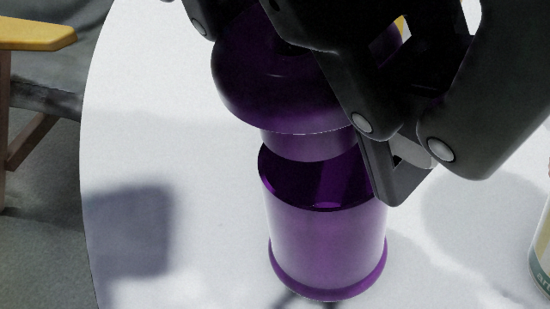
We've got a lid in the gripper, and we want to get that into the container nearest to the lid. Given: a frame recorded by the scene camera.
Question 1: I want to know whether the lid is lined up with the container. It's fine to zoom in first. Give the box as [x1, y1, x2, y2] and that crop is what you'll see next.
[190, 19, 480, 309]
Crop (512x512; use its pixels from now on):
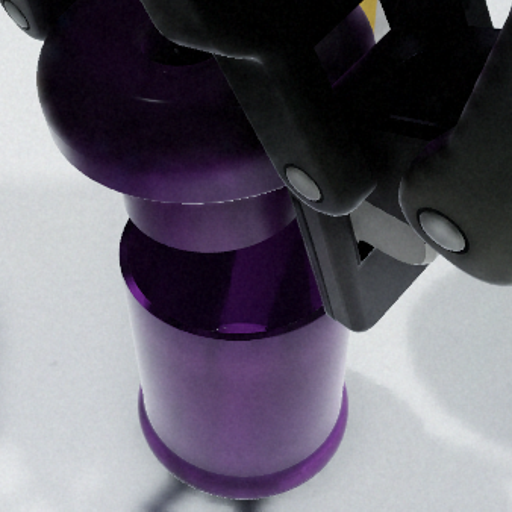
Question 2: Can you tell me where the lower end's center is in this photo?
[214, 183]
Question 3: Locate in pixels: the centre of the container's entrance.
[237, 243]
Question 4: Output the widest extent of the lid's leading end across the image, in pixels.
186
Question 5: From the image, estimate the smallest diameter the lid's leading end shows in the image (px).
126
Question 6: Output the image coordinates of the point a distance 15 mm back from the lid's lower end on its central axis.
[207, 107]
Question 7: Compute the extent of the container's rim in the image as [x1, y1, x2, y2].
[127, 168, 350, 332]
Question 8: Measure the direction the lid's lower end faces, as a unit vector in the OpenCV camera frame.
[0.12, 0.68, 0.72]
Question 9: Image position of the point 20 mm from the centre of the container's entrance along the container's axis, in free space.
[235, 159]
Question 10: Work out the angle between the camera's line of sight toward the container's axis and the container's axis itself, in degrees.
42.6
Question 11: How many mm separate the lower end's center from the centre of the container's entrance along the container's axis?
20 mm
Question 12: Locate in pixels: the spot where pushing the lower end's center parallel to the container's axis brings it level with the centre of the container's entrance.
[218, 268]
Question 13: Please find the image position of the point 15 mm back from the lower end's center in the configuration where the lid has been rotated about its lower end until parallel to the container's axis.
[210, 107]
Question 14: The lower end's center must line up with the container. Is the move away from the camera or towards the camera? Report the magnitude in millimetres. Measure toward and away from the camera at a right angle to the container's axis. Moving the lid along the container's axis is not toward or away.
6 mm away
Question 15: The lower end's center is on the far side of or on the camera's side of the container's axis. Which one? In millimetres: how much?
6 mm to the camera's side
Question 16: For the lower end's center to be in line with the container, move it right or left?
right
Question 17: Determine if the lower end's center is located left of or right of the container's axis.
left
